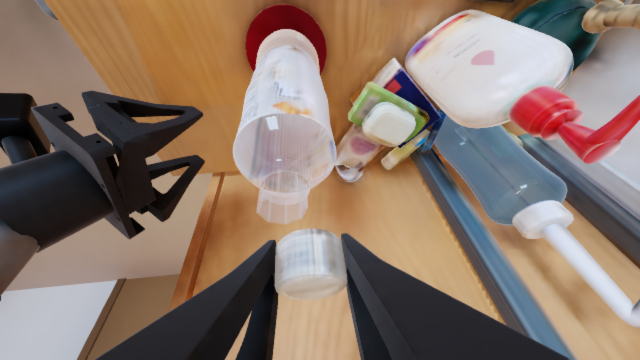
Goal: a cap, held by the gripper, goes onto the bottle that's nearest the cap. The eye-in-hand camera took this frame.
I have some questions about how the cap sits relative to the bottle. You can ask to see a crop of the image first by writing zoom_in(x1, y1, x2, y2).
zoom_in(220, 160, 370, 310)
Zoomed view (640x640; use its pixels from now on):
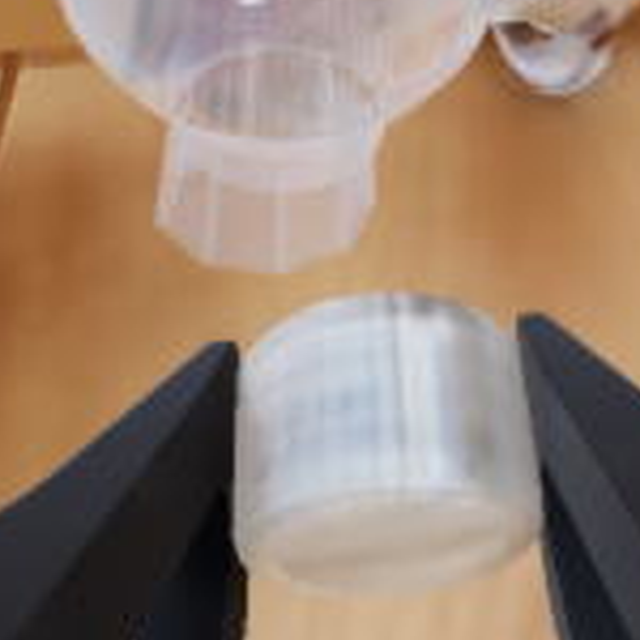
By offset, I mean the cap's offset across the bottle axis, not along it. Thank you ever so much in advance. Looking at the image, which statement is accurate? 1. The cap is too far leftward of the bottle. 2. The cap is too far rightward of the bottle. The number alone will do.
2
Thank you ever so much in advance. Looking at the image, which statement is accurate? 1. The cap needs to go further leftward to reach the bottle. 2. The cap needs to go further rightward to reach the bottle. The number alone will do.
1
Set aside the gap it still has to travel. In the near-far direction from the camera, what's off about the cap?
It's too far from the camera.
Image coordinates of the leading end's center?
(380, 360)
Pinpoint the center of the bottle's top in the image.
(265, 214)
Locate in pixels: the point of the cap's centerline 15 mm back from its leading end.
(389, 503)
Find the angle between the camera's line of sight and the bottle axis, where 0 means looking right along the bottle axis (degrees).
53 deg
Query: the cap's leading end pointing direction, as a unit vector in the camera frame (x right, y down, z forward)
[-0.09, -0.71, 0.70]
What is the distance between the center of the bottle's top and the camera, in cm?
11.2 cm
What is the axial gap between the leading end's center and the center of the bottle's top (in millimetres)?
15 mm
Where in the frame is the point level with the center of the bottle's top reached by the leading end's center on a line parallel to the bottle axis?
(373, 242)
